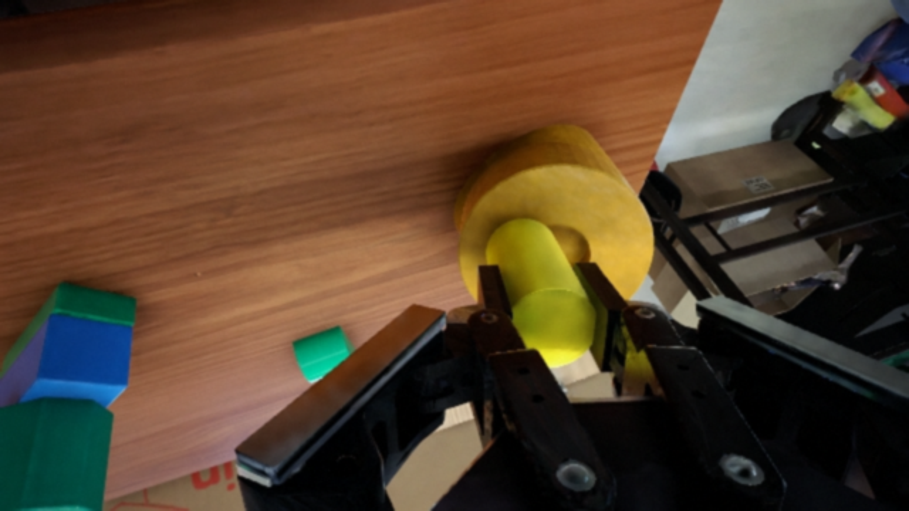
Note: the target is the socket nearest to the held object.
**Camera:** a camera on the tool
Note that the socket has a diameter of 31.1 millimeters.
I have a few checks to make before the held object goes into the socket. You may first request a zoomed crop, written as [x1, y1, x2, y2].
[390, 120, 660, 390]
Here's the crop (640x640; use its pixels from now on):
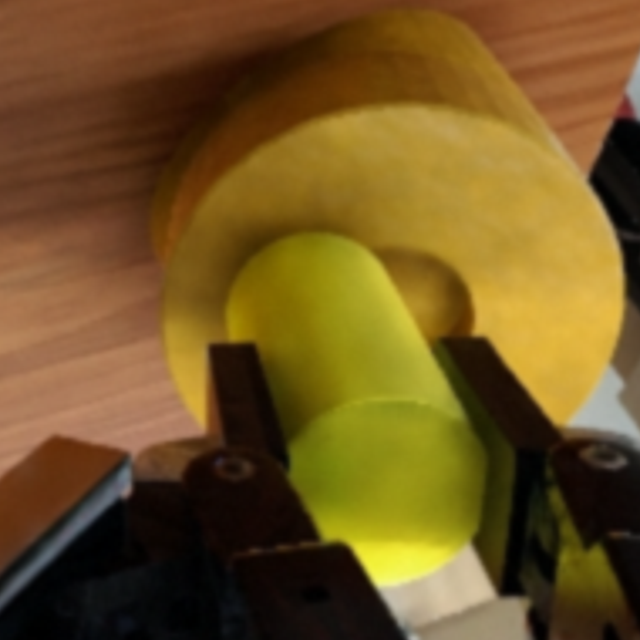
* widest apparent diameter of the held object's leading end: 168 px
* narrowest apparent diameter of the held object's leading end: 149 px
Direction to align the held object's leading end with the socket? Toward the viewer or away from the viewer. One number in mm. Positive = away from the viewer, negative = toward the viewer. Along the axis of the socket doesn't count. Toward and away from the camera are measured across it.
7.1
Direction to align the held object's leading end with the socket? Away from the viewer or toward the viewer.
away
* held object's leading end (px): [309, 309]
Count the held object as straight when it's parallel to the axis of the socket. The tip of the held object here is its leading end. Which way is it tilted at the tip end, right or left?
left
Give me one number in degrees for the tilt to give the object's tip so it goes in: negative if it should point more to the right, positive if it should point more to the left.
-6°
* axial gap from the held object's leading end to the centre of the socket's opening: 2.7 mm
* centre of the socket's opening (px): [387, 323]
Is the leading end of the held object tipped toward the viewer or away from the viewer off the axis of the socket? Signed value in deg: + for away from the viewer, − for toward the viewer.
3
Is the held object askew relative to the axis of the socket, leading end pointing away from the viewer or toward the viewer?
away
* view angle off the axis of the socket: 31 degrees
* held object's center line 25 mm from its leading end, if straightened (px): [318, 385]
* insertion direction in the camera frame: [0.07, -0.49, 0.87]
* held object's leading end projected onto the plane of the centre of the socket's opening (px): [308, 302]
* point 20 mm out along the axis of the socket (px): [400, 383]
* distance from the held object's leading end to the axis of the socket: 15.0 mm
